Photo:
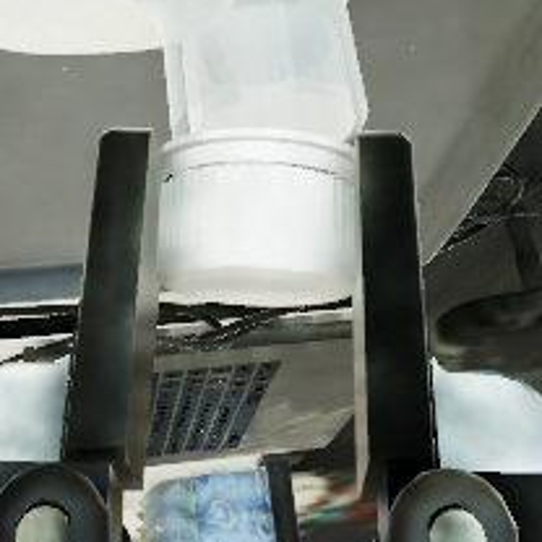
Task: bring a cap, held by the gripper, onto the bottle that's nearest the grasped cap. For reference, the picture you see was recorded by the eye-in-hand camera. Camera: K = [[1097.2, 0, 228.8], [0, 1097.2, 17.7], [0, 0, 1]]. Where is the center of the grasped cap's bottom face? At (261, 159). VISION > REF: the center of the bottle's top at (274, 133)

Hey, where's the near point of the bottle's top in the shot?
(268, 94)

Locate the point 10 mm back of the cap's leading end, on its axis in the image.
(259, 236)

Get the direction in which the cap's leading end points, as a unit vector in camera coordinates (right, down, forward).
[0.05, -0.90, 0.43]

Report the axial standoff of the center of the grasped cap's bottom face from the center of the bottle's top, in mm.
5.2

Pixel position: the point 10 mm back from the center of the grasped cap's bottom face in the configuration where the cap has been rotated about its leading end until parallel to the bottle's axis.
(272, 232)

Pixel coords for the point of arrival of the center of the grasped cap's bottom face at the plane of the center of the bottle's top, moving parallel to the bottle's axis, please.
(256, 123)

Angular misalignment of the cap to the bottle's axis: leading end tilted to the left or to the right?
Right

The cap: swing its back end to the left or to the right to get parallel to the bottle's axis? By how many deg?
10° right

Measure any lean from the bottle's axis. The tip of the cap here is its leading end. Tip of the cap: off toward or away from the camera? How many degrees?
Toward, 6°

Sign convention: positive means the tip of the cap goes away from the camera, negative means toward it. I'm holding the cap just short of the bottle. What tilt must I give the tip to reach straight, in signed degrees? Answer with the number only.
6

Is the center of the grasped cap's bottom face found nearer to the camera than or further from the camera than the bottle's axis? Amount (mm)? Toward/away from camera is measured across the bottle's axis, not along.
3.6 mm nearer

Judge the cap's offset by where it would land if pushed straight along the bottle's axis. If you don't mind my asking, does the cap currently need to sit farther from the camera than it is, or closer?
farther
